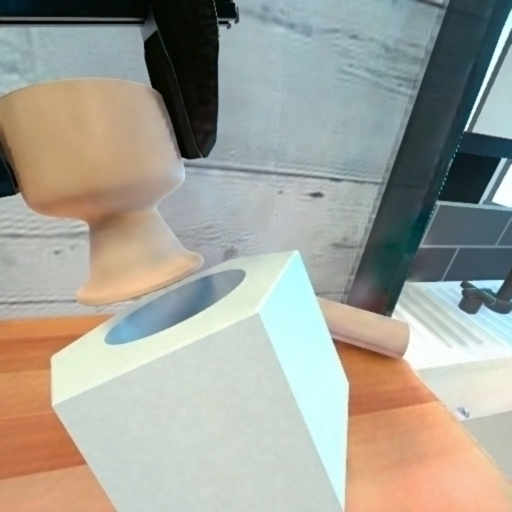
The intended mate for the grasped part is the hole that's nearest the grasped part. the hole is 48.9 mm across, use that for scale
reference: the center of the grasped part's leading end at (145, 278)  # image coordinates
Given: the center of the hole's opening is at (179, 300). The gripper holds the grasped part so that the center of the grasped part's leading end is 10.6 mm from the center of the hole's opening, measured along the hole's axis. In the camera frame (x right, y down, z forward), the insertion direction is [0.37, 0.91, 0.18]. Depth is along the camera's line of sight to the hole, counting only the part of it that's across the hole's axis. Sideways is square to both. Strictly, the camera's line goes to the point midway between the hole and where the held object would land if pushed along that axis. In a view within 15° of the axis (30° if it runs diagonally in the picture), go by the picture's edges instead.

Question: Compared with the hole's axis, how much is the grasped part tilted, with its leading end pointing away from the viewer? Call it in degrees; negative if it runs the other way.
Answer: 7
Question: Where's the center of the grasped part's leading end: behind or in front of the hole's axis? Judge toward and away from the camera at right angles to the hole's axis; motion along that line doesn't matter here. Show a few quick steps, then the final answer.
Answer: Leading end at (145, 278), hole at (179, 300)
Gap along the axis ≈ 10.6 mm
Pushed straight in, it lands at (158, 304)
Its miss has a component of 5.4 px away from the viewer
Scale that way ≈ 0.58 px/mm
Offset = 5.4 / 0.58 = 9.3 mm
Answer: Behind
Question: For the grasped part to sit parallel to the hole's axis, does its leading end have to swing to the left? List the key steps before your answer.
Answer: Leading end at (145, 278)
50 mm back along its center line: (93, 129)
If it were straight, that would be at (76, 139)
The difference has a component of 20.5 px to the right
At about 3.43 px/mm, that's 20.5 / 3.43 = 6.0 mm
Its tail end leans asin(6.0 / 50) = 7° that way, so its leading end points to the left
Answer: No
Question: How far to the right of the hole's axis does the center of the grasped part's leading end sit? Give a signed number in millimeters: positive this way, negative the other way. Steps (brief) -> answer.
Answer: Leading end at (145, 278), hole at (179, 300)
Gap along the axis ≈ 10.6 mm
Pushed straight in, it lands at (158, 304)
Its miss has a component of 20.3 px to the left
Scale that way ≈ 3.03 px/mm
Offset = 20.3 / 3.03 = 6.7 mm
Answer: -6.7
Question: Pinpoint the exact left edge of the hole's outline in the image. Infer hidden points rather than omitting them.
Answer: (104, 337)
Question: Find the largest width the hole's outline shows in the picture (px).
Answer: 157
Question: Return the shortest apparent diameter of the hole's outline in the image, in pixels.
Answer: 33
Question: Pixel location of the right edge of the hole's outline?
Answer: (241, 269)
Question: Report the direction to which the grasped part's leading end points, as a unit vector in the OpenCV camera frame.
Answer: [0.22, 0.94, 0.25]
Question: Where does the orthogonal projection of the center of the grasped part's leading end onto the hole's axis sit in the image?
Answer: (165, 272)
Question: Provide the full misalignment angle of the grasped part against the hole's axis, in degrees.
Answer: 10
